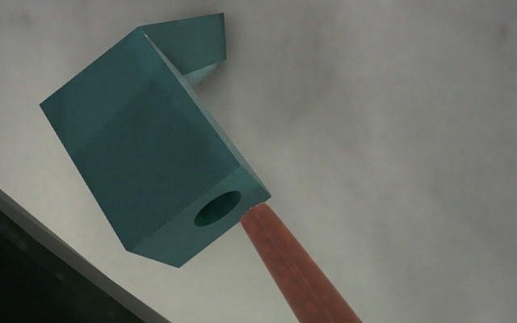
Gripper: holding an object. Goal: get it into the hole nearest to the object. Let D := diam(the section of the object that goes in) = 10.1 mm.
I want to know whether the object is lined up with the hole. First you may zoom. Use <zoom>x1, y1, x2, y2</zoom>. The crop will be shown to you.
<zoom>80, 23, 380, 323</zoom>
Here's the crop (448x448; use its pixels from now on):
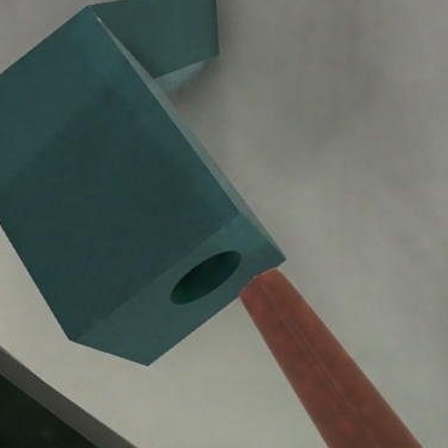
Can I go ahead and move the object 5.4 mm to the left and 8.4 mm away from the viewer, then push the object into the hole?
Not yet. Tilt the object's back end 9° toward the viewer, pivoting on its leading end. Then make that move, and slide it straight in.
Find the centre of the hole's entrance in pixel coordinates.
(206, 278)
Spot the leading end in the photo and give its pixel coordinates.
(254, 275)
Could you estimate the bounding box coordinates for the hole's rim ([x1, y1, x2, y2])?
[170, 250, 241, 304]
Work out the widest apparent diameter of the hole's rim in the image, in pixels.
84
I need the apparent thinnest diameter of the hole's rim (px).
30
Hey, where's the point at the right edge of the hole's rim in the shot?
(240, 253)
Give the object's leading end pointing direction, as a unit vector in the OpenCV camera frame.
[-0.56, -0.79, 0.24]
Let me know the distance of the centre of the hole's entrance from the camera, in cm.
12.7 cm
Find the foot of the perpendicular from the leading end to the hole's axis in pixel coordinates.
(233, 316)
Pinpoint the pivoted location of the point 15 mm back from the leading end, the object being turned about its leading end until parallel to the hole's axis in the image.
(323, 371)
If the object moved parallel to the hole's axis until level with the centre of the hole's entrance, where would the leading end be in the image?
(225, 235)
